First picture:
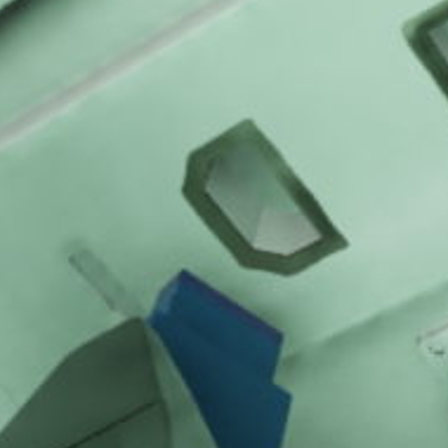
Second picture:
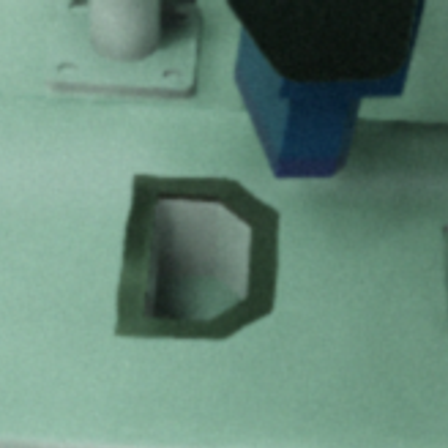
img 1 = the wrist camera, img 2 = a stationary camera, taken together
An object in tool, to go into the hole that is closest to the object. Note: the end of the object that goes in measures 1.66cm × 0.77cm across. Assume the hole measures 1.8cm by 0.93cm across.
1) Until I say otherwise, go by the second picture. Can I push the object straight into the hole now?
No. Tilt the object's rear end 6° to the left and 4° nearer to the camera, pivoting on its leading end. Twist it 18° clockwise, as seen from its rear end. Move the object 8.4 mm to the left and 6.2 mm nearer to the camera. Then slide it straight in.
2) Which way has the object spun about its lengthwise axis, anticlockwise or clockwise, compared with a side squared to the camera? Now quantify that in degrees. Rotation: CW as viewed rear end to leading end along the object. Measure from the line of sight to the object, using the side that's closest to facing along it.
anticlockwise, 22°
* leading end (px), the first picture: [218, 316]
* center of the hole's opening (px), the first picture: [255, 206]
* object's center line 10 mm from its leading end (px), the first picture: [200, 372]
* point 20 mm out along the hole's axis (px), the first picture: [230, 293]
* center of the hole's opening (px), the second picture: [200, 256]
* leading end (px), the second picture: [291, 125]
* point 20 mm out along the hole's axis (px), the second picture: [203, 94]
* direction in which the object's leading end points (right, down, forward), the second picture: [-0.17, 0.68, 0.72]
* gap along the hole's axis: 12.2 mm
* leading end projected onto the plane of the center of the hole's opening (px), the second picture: [284, 220]
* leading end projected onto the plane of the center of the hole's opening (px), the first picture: [234, 263]
